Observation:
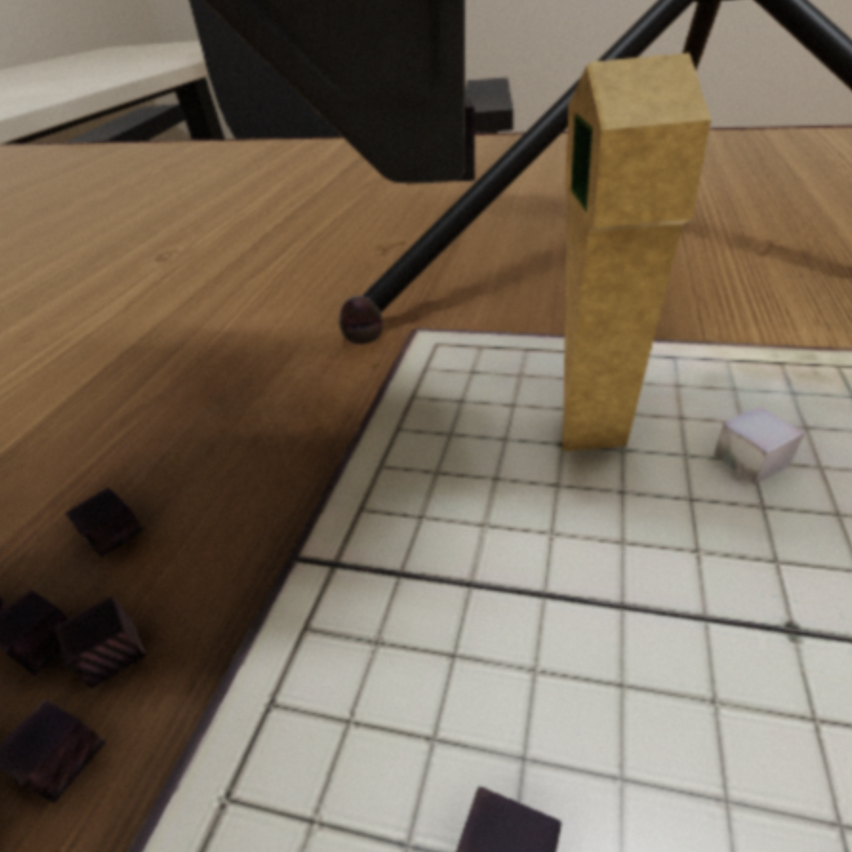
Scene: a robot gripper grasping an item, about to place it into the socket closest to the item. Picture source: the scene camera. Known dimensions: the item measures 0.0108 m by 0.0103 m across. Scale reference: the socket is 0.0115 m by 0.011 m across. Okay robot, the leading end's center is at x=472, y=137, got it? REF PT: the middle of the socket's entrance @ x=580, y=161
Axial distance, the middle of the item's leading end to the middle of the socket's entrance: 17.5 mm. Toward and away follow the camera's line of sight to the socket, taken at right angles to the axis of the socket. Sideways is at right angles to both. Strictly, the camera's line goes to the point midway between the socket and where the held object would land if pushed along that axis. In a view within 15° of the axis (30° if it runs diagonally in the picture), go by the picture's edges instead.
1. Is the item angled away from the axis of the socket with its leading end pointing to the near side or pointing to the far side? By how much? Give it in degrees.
Far side, 0.2 degrees
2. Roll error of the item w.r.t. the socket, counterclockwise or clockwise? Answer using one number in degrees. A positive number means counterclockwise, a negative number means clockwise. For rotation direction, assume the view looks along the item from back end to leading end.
0.2
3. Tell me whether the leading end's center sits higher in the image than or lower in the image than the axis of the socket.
Higher
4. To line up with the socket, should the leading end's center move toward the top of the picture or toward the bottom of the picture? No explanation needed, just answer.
Down
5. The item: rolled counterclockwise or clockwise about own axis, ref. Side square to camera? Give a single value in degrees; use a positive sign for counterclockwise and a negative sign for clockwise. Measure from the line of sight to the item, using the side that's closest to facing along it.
-11.0
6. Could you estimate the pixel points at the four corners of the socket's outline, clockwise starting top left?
x=575, y=117, x=591, y=131, x=586, y=207, x=571, y=187
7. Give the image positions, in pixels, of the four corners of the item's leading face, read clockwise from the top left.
x=470, y=95, x=474, y=106, x=475, y=180, x=471, y=163
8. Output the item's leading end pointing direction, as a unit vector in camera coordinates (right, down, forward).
[1.00, -0.06, 0.01]
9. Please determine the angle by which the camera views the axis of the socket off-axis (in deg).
77.2 degrees
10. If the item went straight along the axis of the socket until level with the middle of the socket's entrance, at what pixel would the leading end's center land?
x=580, y=127
